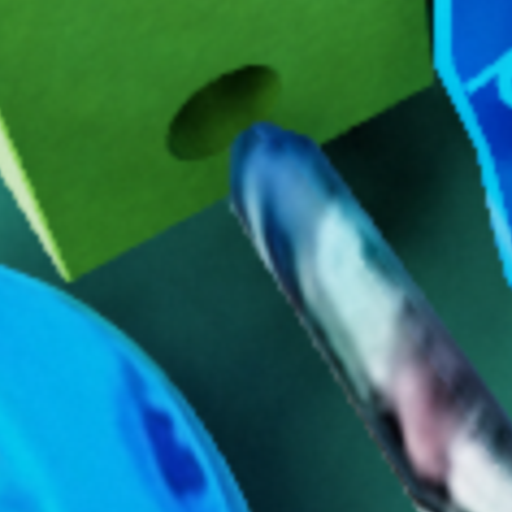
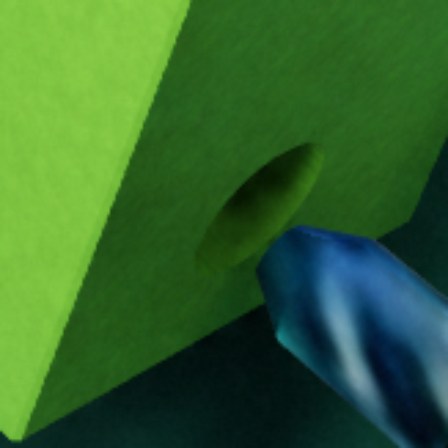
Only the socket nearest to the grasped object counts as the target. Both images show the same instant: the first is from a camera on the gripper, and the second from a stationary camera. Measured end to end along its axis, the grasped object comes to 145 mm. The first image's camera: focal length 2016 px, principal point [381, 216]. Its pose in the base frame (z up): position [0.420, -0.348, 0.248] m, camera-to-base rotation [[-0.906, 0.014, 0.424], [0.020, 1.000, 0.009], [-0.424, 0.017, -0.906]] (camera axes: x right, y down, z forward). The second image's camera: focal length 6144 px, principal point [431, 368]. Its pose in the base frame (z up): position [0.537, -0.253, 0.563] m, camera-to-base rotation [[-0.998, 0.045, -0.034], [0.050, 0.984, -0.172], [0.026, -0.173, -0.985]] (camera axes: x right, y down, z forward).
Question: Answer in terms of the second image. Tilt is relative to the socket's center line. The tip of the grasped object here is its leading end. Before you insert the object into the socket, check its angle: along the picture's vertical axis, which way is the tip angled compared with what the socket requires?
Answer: Down
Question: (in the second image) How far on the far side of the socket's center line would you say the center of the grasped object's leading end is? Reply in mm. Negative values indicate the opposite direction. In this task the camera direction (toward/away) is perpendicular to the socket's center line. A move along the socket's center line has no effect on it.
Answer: 3.7
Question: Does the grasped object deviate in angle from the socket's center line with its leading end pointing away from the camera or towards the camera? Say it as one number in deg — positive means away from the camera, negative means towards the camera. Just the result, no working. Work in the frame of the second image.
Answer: 6
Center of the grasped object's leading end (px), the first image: [250, 140]
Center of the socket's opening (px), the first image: [224, 113]
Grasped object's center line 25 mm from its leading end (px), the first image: [352, 292]
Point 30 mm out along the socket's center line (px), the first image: [358, 307]
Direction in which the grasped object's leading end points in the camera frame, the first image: [-0.47, -0.68, 0.56]
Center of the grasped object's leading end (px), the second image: [280, 250]
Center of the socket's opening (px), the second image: [259, 209]
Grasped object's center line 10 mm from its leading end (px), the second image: [361, 319]
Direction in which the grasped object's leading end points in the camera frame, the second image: [-0.70, -0.59, 0.41]
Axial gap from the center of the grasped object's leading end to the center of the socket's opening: 2.6 mm
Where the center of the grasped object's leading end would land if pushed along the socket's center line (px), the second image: [259, 231]
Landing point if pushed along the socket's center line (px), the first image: [239, 124]
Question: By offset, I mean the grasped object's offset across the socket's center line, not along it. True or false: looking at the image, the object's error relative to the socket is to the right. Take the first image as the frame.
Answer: True
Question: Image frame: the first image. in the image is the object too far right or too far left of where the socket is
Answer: too far right
